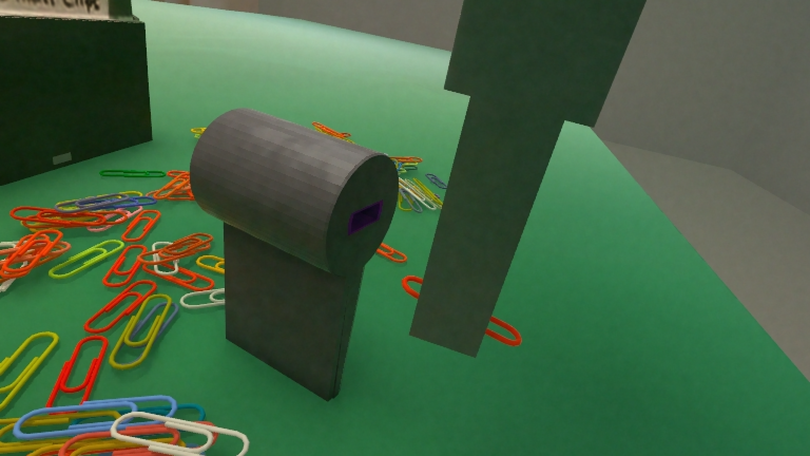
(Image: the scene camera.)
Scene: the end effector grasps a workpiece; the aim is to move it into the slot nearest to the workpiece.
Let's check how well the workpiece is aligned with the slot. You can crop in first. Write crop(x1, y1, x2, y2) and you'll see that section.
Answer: crop(180, 140, 490, 450)
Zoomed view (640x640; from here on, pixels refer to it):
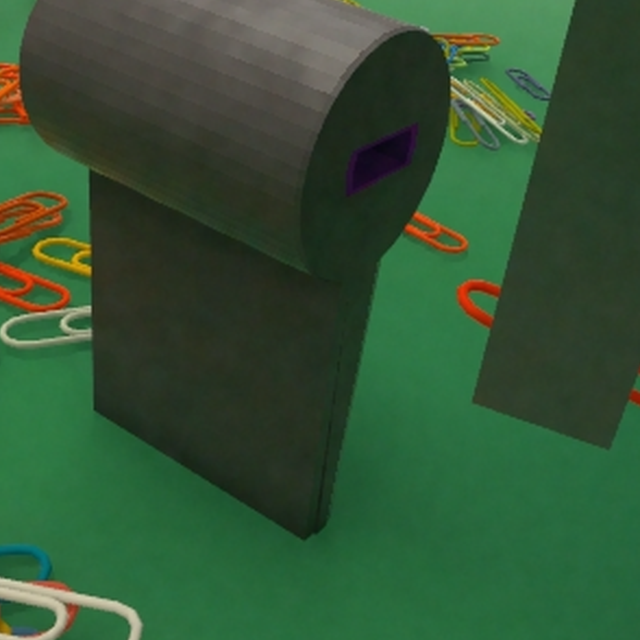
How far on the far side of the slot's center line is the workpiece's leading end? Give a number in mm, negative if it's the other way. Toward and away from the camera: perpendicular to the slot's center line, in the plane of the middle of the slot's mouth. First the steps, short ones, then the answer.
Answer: Leading end at (457, 288), slot at (383, 158)
Gap along the axis ≈ 13.6 mm
Pushed straight in, it lands at (348, 238)
Its miss has a component of 0.2 px to the near side
Scale that way ≈ 4.22 px/mm
Offset = 0.2 / 4.22 = 0.0 mm
So: 0.0
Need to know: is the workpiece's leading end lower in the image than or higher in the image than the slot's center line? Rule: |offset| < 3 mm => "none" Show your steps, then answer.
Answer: Leading end at (457, 288), slot at (383, 158)
Gap along the axis ≈ 13.6 mm
Pushed straight in, it lands at (348, 238)
Its miss has a component of 87.1 px toward the bottom of the picture
Scale that way ≈ 9.33 px/mm
Offset = 87.1 / 9.33 = 9.3 mm
So: lower
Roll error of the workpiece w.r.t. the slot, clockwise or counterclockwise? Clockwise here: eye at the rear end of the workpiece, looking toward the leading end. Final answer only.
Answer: clockwise
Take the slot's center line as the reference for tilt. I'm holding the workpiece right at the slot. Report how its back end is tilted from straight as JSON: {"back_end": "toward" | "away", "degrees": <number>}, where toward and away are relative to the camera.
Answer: {"back_end": "away", "degrees": 19}
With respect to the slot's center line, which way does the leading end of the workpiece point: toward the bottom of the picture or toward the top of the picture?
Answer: up
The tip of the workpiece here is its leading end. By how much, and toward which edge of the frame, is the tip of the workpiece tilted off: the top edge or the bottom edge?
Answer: 3° toward the top edge
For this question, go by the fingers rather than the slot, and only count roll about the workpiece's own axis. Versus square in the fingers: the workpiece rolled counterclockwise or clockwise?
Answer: clockwise
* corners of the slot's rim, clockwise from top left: (355, 154), (413, 127), (407, 162), (350, 191)
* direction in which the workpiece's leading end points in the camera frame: [-0.89, -0.44, 0.06]
